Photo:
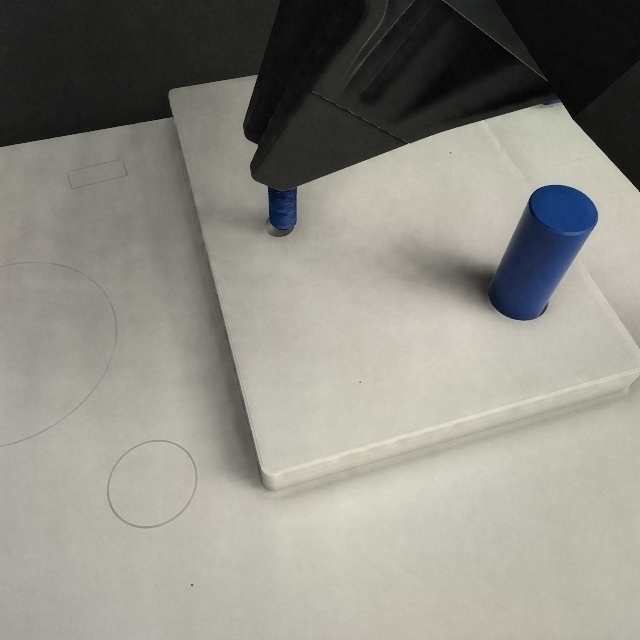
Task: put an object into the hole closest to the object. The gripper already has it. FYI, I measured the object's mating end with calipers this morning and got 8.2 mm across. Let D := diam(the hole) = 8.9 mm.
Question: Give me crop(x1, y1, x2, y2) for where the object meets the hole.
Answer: crop(240, 160, 340, 260)
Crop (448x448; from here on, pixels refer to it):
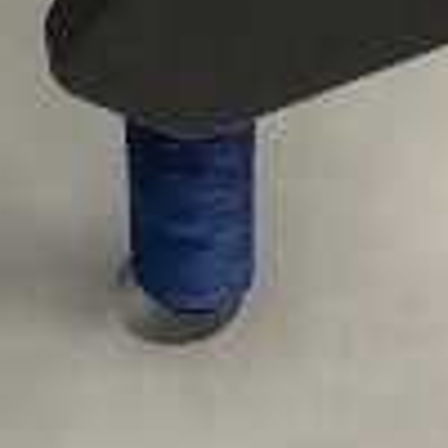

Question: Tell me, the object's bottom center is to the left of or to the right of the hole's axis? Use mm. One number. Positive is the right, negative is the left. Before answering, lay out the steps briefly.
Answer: Bottom at (193, 272), hole at (174, 292)
Gap along the axis ≈ 3.1 mm
Pushed straight in, it lands at (195, 304)
Its miss has a component of 19.4 px to the right
Scale that way ≈ 14.72 px/mm
Offset = 19.4 / 14.72 = 1.3 mm
Answer: 1.3

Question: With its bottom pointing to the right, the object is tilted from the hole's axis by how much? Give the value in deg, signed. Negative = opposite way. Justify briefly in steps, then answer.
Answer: Bottom at (193, 272)
10 mm back along its center line: (190, 163)
If it were straight, that would be at (187, 165)
The difference has a component of 3.5 px to the right
At about 15.72 px/mm, that's 3.5 / 15.72 = 0.2 mm
Its back end leans asin(0.2 / 10) = 1° that way, so its bottom points to the left
Answer: -1

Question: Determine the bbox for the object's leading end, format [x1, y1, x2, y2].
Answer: [131, 227, 254, 318]

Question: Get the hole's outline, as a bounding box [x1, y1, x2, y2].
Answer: [108, 243, 241, 342]

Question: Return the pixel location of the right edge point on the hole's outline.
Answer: (241, 288)

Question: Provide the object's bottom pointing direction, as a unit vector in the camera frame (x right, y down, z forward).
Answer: [-0.04, 0.56, 0.83]

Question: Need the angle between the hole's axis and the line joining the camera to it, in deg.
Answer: 42
